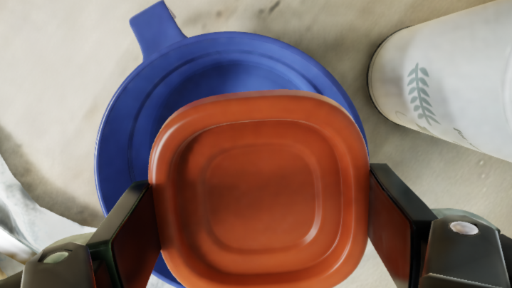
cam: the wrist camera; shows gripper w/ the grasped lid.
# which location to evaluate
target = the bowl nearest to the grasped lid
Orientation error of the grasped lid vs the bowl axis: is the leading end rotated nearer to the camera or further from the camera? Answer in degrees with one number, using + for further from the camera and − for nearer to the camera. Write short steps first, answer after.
If it were straight, the grasped lid would be seen about 19° from end-on
It's seen about 24° from end-on
Its back end leans 24 - 19 = 5° further from the camera, so its leading end points nearer to the camera
Answer: -5

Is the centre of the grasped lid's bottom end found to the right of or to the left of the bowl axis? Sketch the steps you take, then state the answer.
Leading end at [260, 195], bowl at [231, 173]
Gap along the axis ≈ 22.8 mm
Pushed straight in, it lands at [260, 176]
Its miss has a component of 29.1 px to the right
Scale that way ≈ 2.62 px/mm
Offset = 29.1 / 2.62 = 11.1 mm
Answer: right
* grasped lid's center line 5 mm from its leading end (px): [260, 202]
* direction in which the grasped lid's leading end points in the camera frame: [0.01, -0.25, 0.97]
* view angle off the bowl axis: 16 degrees
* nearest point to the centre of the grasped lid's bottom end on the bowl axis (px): [226, 192]
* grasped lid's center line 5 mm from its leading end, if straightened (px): [260, 200]
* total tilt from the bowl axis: 5 degrees
